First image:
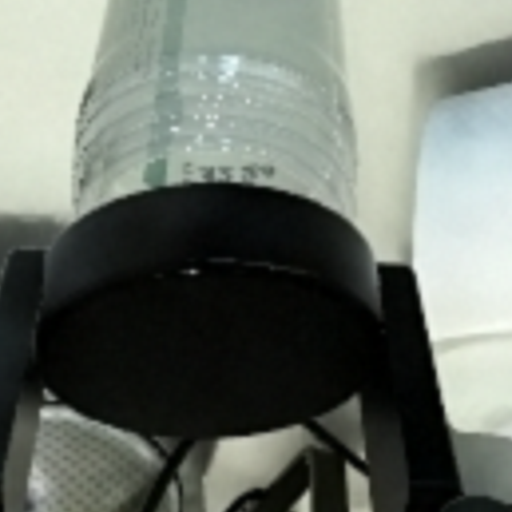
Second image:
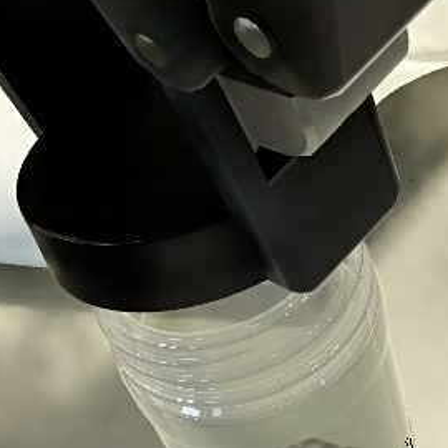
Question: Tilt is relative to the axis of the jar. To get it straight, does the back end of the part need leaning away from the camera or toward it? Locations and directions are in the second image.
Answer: Toward the camera
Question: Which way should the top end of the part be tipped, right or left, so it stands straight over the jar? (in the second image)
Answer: It should be tipped left.
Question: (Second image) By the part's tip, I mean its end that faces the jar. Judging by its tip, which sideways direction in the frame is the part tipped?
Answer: Left
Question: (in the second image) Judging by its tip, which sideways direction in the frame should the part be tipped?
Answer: Right
